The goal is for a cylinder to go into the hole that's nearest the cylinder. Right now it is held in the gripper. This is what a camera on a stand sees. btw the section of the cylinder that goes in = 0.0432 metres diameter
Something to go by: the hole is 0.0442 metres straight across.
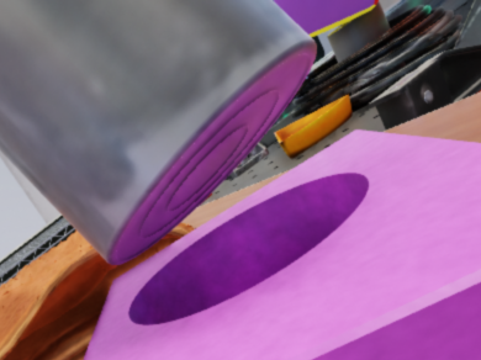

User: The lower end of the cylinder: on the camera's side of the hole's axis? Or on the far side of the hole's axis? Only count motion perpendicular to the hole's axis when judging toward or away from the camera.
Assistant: Camera's side

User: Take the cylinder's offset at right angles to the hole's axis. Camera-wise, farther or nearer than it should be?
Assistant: Nearer

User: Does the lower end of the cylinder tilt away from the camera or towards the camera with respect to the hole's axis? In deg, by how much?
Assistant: 18 degrees towards

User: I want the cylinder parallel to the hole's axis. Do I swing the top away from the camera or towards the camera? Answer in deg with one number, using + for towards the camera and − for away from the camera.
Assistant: 18

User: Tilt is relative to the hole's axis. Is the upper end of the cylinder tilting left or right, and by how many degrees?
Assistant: Left, 14 degrees

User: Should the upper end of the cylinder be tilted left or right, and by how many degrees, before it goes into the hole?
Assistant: Right, 14 degrees

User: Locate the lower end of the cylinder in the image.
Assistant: [206, 171]

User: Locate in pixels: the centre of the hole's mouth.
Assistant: [234, 248]

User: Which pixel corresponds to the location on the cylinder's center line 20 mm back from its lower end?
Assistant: [122, 87]

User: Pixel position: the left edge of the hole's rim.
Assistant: [128, 310]

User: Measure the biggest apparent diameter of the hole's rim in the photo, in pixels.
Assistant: 275

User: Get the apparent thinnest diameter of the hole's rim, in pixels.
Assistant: 70

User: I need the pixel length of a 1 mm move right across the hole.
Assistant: 6.0

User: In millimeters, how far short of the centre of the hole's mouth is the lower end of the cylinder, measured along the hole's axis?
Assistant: 14 mm

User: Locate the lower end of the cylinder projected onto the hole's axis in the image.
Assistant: [193, 178]

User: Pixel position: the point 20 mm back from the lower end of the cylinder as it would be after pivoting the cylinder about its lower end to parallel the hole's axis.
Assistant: [140, 55]

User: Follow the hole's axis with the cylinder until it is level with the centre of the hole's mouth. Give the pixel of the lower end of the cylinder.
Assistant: [249, 245]

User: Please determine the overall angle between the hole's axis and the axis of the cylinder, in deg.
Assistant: 22
